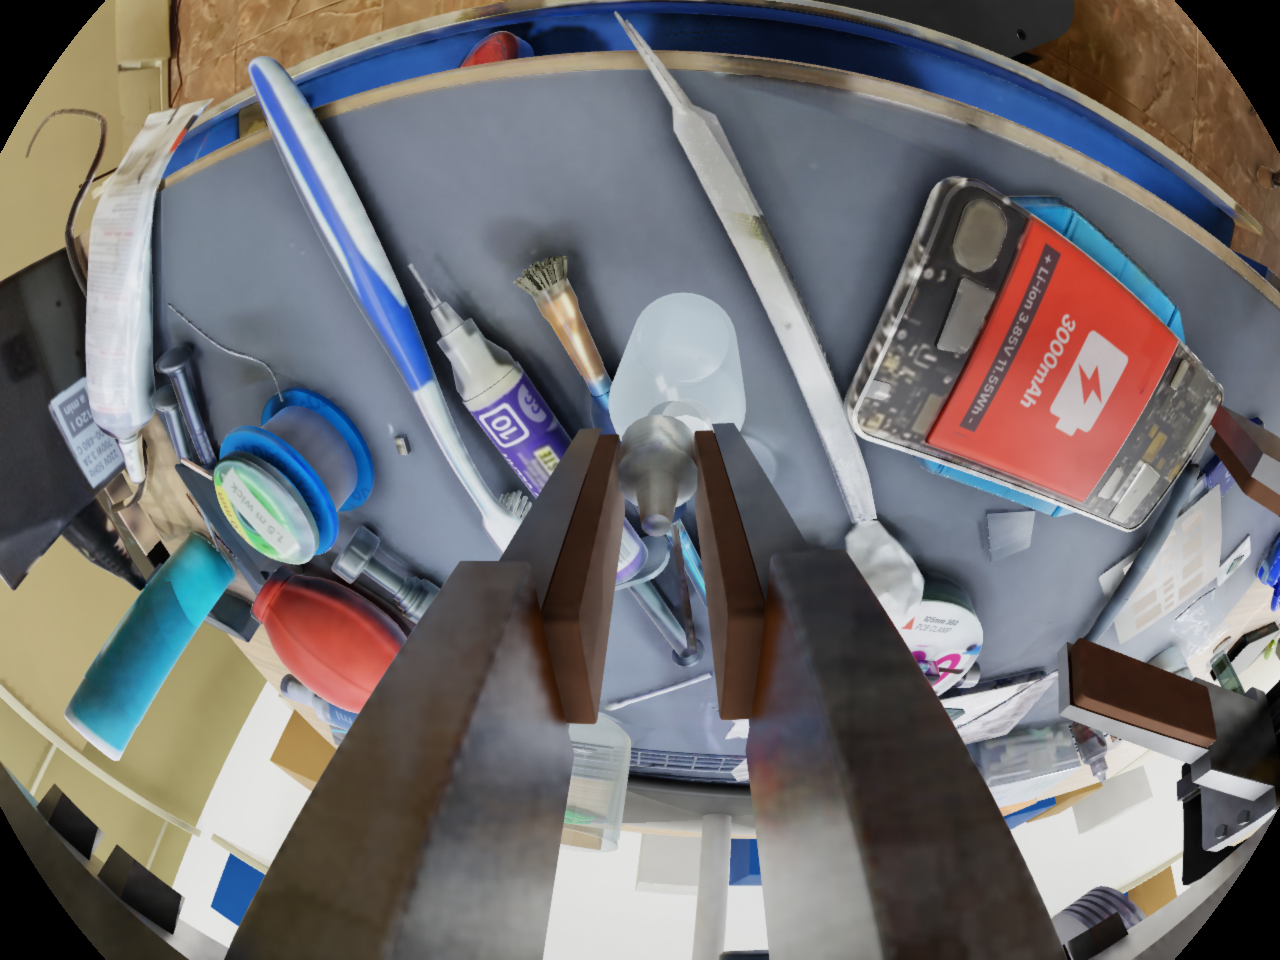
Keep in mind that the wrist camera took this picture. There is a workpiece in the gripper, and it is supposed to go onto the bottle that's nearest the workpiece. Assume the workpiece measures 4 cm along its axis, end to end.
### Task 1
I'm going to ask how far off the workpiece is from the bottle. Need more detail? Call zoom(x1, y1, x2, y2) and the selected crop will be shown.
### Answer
zoom(520, 360, 770, 610)
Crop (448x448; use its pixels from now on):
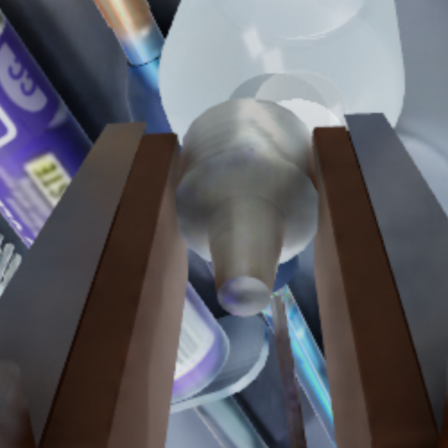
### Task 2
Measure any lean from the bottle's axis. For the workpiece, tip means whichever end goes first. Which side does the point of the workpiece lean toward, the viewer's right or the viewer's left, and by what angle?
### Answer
The viewer's left, 3°
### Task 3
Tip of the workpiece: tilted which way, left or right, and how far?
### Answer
3° to the left
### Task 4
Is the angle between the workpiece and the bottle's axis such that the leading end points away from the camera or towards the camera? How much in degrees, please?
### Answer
Away, 1°
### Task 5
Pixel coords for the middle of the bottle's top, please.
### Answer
(297, 141)
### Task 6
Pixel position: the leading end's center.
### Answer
(248, 157)
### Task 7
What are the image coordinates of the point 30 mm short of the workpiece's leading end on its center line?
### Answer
(240, 395)
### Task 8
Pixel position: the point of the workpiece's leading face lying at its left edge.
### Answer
(180, 153)
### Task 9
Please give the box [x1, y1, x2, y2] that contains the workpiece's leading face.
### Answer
[180, 98, 315, 211]
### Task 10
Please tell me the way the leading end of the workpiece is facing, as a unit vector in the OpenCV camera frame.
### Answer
[0.05, -0.59, 0.80]
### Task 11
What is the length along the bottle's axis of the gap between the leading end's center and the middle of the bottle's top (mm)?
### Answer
3.3 mm
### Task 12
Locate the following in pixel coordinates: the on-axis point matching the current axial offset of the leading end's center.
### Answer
(296, 160)
